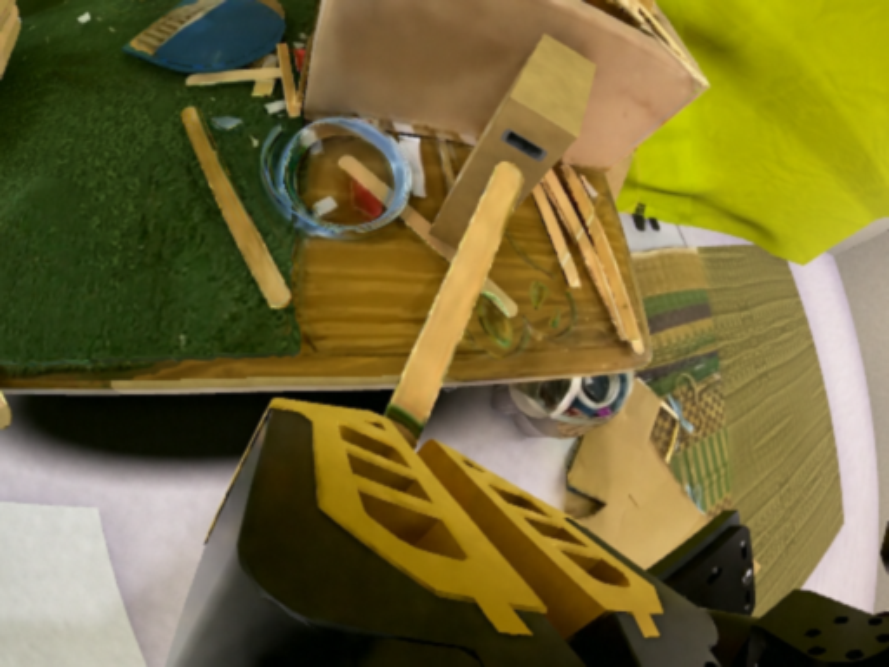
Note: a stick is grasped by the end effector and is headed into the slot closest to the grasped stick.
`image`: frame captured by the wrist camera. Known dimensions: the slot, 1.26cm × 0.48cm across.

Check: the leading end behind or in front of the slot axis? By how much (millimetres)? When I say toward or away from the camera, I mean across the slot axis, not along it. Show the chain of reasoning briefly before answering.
Leading end at (514, 165), slot at (523, 145)
Gap along the axis ≈ 16.3 mm
Pushed straight in, it lands at (526, 135)
Its miss has a component of 10.3 px toward the viewer
Scale that way ≈ 2.35 px/mm
Offset = 10.3 / 2.35 = 4.4 mm
So: 4.4 mm in front
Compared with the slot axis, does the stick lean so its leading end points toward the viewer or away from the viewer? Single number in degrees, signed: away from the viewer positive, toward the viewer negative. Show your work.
Leading end at (514, 165)
50 mm back along its center line: (451, 310)
If it were straight, that would be at (456, 302)
The difference has a component of 10.6 px away from the viewer
At about 1.98 px/mm, that's 10.6 / 1.98 = 5.4 mm
Its back end leans asin(5.4 / 50) = 6° that way, so its leading end points toward the viewer
So: -6
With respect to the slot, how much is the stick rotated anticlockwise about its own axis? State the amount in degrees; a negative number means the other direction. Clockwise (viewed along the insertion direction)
-9
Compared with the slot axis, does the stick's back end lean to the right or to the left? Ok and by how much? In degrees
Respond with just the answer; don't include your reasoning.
1 deg left
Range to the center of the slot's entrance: 14.5 cm
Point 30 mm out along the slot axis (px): (498, 206)
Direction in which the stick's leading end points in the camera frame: [0.37, -0.88, 0.31]
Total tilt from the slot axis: 6 deg
